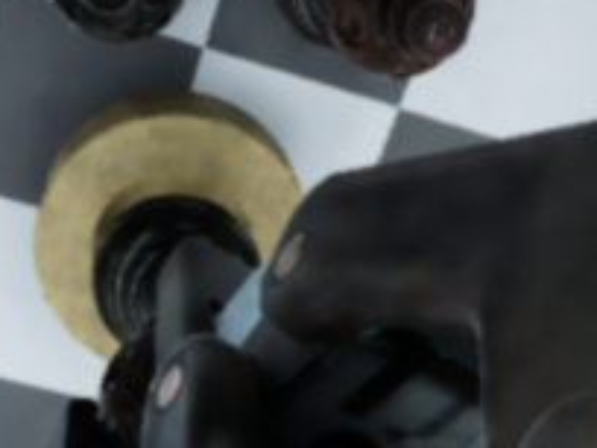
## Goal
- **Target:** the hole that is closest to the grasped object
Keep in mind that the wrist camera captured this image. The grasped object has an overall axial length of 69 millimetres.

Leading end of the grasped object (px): [178, 271]
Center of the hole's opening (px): [174, 253]
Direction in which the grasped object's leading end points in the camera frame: [-0.03, -0.42, 0.91]
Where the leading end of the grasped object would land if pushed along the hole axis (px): [176, 240]
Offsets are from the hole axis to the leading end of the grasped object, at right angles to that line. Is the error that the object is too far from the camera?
No
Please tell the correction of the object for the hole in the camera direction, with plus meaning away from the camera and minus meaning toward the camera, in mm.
+2.5 mm
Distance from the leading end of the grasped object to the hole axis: 2.6 mm
